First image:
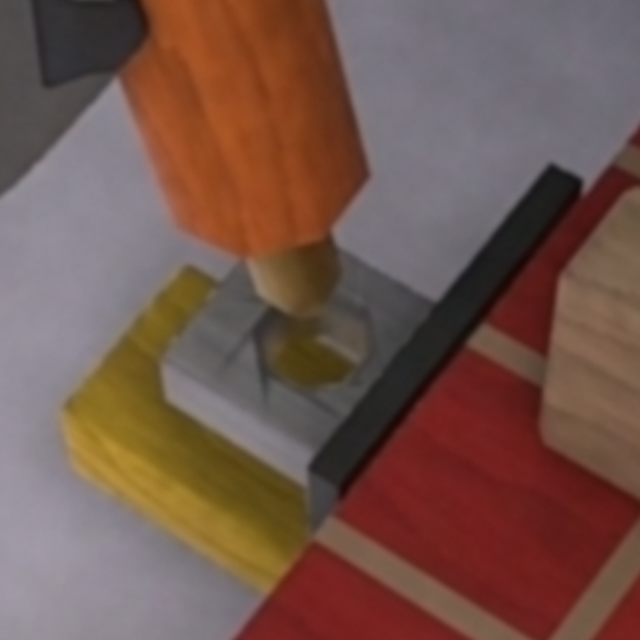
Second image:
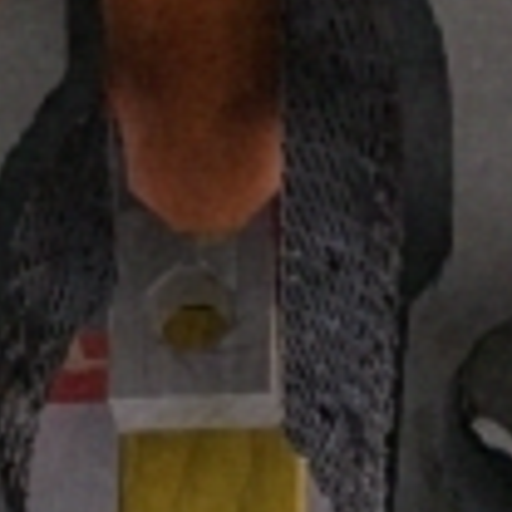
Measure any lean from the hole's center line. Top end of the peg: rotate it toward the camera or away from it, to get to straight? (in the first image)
Toward
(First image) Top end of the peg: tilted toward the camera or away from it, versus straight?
Away
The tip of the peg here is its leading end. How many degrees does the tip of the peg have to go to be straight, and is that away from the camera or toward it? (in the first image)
1.8°, away from the camera
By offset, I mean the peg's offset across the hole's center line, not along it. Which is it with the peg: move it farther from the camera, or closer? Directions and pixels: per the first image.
Move it farther from the camera, 3.6 mm.
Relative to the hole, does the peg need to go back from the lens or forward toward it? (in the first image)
Back from the lens, 3.6 mm.
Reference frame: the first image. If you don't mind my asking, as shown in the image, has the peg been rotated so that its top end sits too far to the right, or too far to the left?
Its top end sits 8.5° too far to the left.
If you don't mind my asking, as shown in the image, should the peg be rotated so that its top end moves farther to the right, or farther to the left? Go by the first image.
Its top end should move 8.5° farther to the right.
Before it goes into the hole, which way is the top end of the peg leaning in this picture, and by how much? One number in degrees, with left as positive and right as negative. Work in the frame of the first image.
8.5°
